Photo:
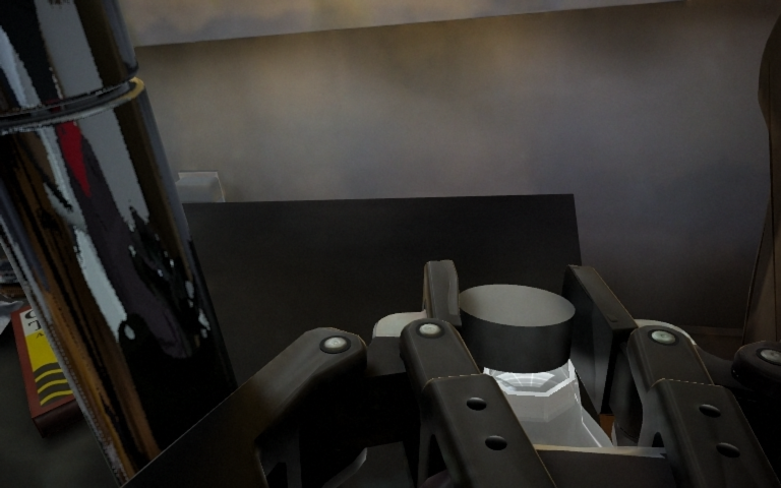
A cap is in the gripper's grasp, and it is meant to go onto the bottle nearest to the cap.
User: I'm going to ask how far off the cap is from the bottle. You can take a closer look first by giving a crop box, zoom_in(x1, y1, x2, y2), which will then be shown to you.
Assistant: zoom_in(410, 240, 620, 450)
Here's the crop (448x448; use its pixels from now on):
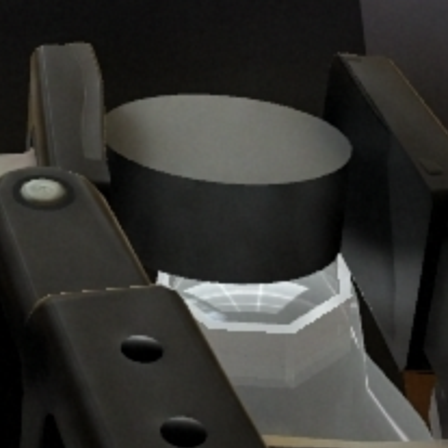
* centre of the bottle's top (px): (253, 265)
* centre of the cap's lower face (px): (215, 227)
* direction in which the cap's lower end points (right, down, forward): [-0.02, 0.96, 0.27]
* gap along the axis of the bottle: 6.1 mm
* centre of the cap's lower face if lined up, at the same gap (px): (252, 227)
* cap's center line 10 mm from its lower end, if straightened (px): (213, 161)
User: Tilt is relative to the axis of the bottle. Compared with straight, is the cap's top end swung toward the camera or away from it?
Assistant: The top end is swung away from the camera.
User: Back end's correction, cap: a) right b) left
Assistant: b
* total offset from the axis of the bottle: 4.4 mm
